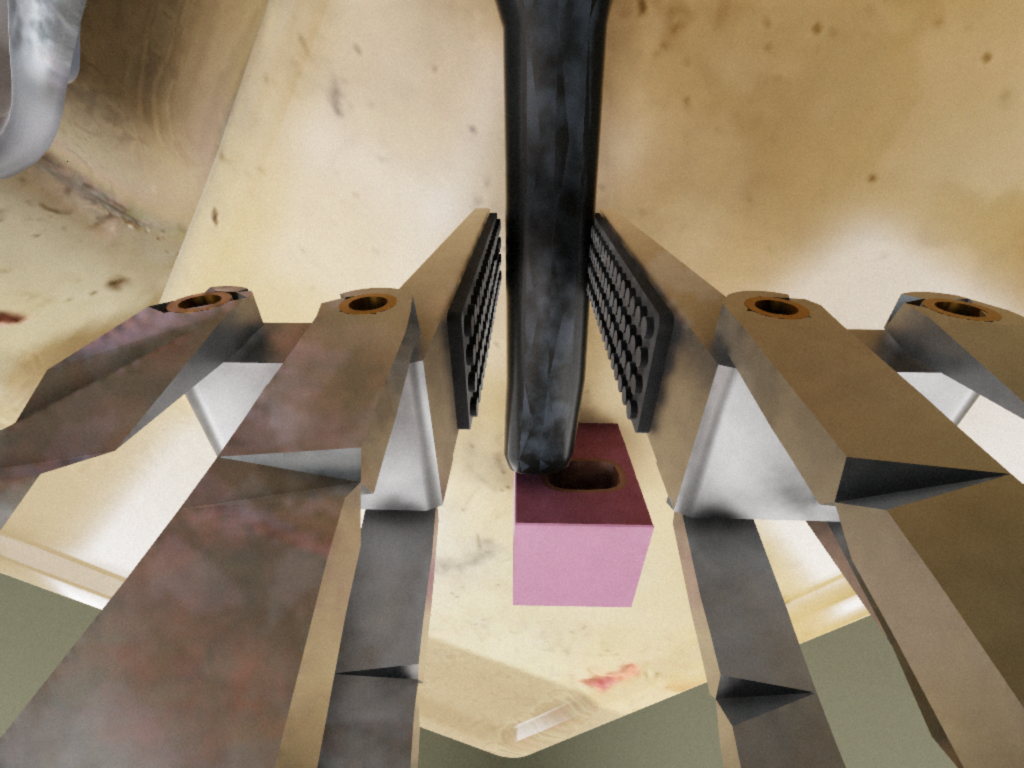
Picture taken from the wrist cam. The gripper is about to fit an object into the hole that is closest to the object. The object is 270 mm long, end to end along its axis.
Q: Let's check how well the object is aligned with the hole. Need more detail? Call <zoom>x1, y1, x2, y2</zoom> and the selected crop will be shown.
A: <zoom>350, 180, 670, 500</zoom>
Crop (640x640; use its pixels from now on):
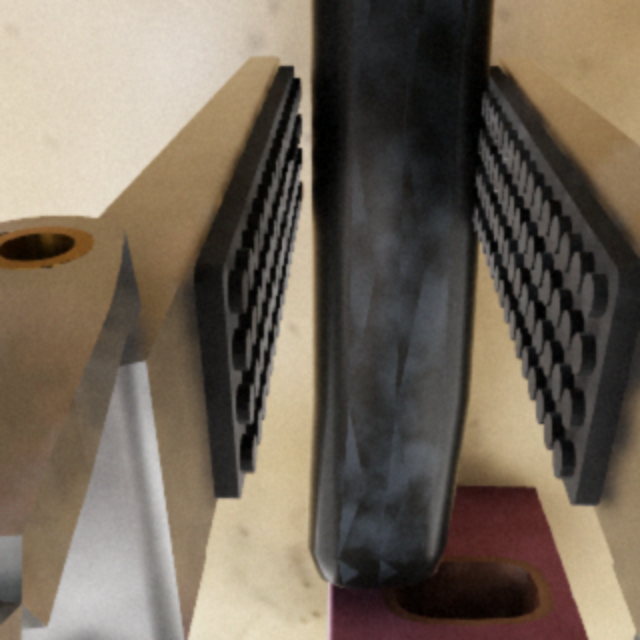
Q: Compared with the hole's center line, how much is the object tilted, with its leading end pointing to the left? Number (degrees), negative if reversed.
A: -1
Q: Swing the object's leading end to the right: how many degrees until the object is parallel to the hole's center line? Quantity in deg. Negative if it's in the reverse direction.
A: -1
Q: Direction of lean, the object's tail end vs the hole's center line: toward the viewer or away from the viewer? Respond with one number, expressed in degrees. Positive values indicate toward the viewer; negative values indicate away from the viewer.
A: -1
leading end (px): [374, 575]
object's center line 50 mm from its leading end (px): [383, 336]
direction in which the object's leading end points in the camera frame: [0.00, 0.86, 0.51]
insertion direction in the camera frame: [-0.01, 0.85, 0.52]
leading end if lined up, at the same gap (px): [466, 582]
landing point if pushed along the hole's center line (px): [373, 581]
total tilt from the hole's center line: 1°
